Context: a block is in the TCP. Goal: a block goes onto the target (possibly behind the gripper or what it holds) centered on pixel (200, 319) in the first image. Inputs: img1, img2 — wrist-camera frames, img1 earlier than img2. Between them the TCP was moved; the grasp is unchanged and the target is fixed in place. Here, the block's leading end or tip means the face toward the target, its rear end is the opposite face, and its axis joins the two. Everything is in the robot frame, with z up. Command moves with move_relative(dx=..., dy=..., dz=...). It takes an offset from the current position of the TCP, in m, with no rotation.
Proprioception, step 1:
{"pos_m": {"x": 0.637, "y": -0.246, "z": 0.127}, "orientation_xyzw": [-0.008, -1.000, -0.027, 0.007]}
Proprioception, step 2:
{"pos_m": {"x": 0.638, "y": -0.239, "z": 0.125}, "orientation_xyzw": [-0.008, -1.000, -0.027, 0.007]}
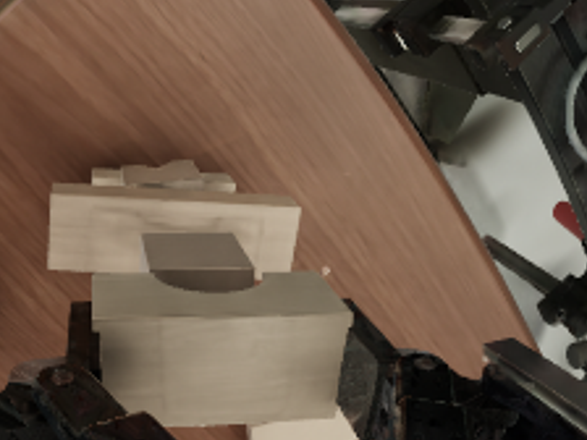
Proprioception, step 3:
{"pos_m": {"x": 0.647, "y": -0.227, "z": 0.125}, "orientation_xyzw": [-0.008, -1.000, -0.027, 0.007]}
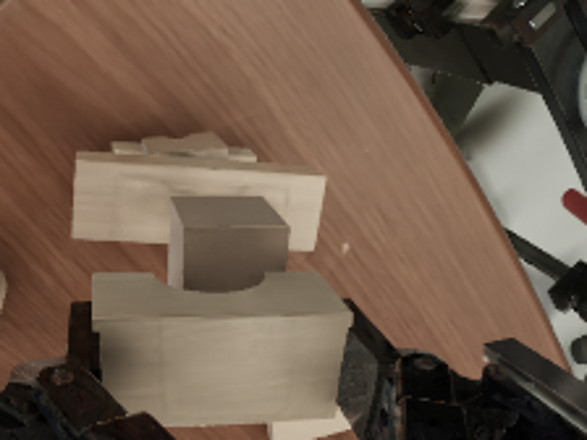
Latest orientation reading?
[-0.008, -1.000, -0.027, 0.007]
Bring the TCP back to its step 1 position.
move_relative(dx=-0.010, dy=-0.019, dz=0.002)
